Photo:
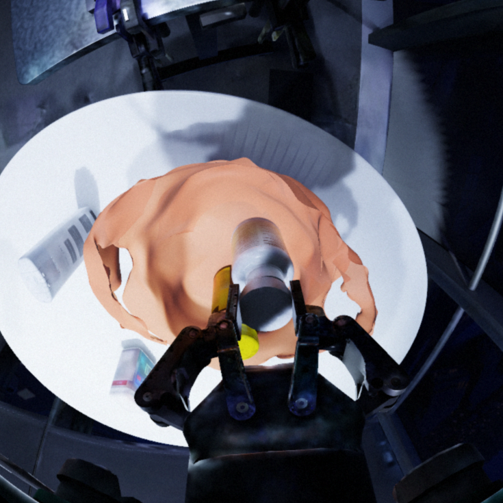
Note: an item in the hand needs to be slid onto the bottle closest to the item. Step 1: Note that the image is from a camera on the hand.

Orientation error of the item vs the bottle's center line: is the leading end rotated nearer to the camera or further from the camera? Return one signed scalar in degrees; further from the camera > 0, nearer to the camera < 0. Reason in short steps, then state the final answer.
If it were straight, the item would be seen about 41° from end-on
It's seen about 34° from end-on
Its rear end leans 41 - 34 = 7° nearer to the camera, so its leading end points further from the camera
Final answer: 7
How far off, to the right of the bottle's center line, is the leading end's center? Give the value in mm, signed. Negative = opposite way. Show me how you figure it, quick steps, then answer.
Leading end at x=265, y=297, bottle at x=266, y=291
Gap along the axis ≈ 14.0 mm
Pushed straight on, it lands at x=263, y=286
Its miss has a component of 2.3 px to the left
Scale that way ≈ 1.25 px/mm
Offset = 2.3 / 1.25 = 1.8 mm
Final answer: -1.8
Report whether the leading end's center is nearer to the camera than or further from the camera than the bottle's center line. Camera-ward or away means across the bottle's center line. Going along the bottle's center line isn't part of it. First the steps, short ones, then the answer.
Leading end at x=265, y=297, bottle at x=266, y=291
Gap along the axis ≈ 14.0 mm
Pushed straight on, it lands at x=263, y=286
Its miss has a component of 5.9 px nearer to the camera
Scale that way ≈ 0.96 px/mm
Offset = 5.9 / 0.96 = 6.1 mm
Final answer: Nearer
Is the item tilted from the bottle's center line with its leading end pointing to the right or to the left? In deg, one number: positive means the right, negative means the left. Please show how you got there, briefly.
Leading end at x=265, y=297
10 mm back along its center line: x=266, y=305
If it were straight, that would be at x=267, y=306
The difference has a component of 1.0 px to the left
At about 1.39 px/mm, that's 1.0 / 1.39 = 0.7 mm
Its rear end leans asin(0.7 / 10) = 4° that way, so its leading end points to the right
Final answer: 4
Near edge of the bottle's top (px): x=263, y=276
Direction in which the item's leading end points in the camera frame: [-0.03, -0.33, 0.95]
